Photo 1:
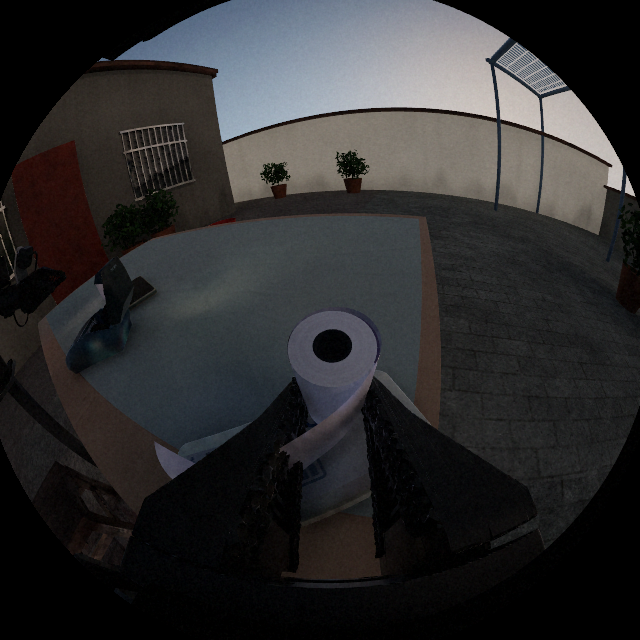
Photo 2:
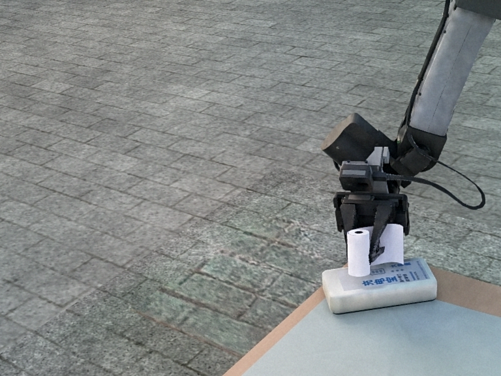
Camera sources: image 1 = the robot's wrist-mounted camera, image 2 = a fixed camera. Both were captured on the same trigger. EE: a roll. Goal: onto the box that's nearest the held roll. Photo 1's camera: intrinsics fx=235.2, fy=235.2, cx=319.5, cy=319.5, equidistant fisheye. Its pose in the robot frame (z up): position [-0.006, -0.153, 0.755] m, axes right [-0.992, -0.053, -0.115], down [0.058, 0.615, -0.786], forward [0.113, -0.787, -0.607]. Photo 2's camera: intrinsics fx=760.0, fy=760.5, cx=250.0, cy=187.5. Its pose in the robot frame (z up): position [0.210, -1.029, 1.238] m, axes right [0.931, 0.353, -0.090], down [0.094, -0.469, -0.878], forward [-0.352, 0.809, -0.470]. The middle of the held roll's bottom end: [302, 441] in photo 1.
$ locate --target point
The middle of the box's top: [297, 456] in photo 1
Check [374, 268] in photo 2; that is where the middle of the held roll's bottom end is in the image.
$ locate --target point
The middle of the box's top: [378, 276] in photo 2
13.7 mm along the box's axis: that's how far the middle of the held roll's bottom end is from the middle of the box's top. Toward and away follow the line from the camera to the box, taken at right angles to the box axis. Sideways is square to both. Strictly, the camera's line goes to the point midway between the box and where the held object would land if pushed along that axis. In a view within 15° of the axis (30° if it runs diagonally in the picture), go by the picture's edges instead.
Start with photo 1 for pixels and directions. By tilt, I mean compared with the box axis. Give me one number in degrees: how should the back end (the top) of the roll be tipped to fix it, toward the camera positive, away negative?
-14°
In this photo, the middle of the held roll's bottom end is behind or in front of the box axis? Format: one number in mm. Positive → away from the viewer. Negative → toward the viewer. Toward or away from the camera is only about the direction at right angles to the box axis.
0
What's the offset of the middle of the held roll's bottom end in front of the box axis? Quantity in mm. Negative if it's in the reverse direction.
0
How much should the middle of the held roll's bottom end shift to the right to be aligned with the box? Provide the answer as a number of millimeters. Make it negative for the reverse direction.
-6
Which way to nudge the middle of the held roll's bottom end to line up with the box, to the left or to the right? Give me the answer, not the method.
Left
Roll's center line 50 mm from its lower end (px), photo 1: [278, 414]
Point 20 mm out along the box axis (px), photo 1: [289, 442]
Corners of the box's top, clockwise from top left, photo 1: [176, 445], [380, 365], [444, 439], [191, 545]
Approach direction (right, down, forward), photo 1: [0.11, 0.79, 0.61]
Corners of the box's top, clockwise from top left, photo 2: [321, 270], [422, 255], [437, 282], [331, 297]
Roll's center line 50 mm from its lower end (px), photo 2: [373, 232]
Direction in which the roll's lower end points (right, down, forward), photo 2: [0.06, 0.97, 0.24]
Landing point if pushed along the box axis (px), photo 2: [374, 276]
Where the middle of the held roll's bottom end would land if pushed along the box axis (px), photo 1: [307, 451]
